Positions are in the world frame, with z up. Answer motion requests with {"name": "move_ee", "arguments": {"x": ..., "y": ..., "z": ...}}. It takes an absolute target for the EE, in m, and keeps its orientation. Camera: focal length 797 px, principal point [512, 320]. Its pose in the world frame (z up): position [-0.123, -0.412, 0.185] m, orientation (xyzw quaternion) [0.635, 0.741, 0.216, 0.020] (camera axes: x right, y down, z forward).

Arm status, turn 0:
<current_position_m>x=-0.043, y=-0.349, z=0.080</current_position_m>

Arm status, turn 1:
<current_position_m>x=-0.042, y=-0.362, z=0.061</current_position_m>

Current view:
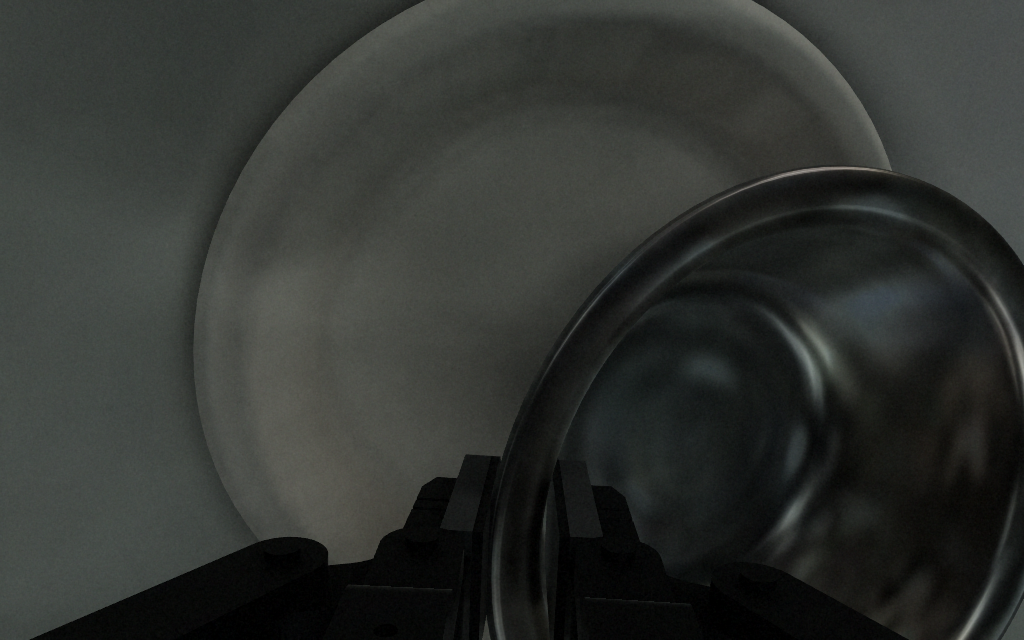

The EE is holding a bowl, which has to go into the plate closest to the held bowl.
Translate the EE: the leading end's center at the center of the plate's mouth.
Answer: {"name": "move_ee", "arguments": {"x": -0.057, "y": -0.390, "z": 0.052}}

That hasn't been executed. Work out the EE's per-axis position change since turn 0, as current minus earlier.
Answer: x=0.001, y=-0.013, z=-0.019
